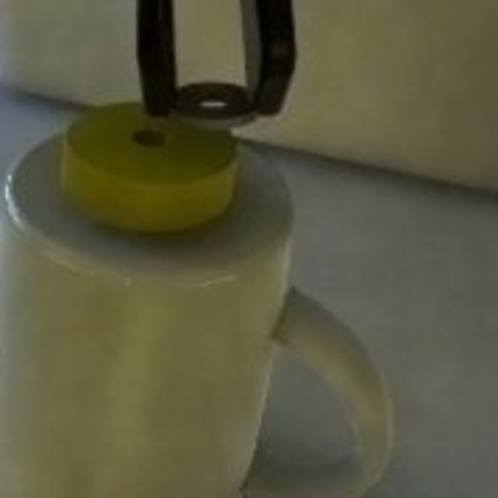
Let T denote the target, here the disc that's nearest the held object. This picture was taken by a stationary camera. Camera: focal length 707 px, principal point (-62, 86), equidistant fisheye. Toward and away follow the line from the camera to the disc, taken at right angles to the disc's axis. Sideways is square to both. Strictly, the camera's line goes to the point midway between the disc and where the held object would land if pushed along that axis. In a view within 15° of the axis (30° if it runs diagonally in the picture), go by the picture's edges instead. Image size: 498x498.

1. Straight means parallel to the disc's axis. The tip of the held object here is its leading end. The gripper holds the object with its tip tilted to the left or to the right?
The tip is tilted to the right.
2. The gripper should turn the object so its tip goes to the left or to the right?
So the tip goes to the left.
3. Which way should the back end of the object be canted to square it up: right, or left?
It should be canted right.
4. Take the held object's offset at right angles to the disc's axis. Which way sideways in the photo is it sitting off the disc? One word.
right
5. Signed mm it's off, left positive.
-11.8 mm
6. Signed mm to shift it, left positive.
11.8 mm
